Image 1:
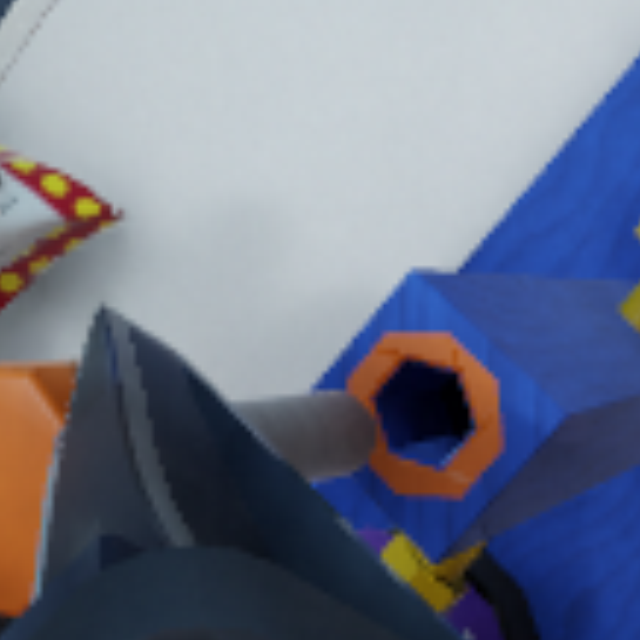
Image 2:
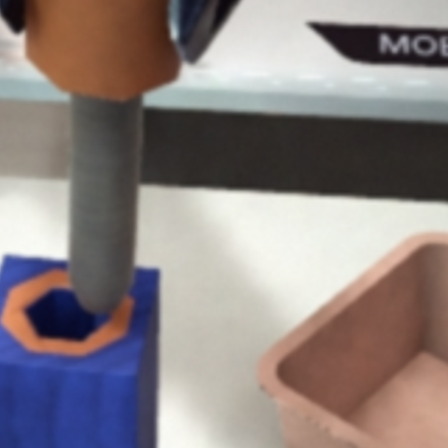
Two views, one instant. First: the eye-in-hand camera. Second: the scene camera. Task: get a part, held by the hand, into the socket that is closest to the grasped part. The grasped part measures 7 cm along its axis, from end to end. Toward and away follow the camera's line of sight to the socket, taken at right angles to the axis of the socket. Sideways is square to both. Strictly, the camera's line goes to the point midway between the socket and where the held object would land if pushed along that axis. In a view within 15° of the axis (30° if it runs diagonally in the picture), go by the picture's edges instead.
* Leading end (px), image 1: [355, 429]
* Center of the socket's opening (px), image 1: [422, 413]
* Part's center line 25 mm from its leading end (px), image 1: [255, 445]
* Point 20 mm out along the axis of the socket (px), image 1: [363, 425]
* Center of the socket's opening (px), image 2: [67, 311]
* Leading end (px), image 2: [100, 300]
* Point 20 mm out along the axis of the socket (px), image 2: [63, 208]
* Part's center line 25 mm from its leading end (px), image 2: [104, 172]
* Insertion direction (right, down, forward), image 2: [-0.02, 0.74, 0.67]
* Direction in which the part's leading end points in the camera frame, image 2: [-0.06, 0.70, 0.71]
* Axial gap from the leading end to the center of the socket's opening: 6.0 mm
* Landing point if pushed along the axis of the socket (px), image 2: [101, 330]
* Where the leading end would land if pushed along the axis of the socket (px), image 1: [373, 425]
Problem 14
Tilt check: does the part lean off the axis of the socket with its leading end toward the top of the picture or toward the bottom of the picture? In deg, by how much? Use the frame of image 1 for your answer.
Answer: 1° down
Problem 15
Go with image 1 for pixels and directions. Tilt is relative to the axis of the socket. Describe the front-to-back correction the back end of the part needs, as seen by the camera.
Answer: Leaning toward the camera
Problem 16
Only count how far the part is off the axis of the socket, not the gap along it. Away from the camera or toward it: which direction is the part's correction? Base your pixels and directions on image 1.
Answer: Toward the camera.
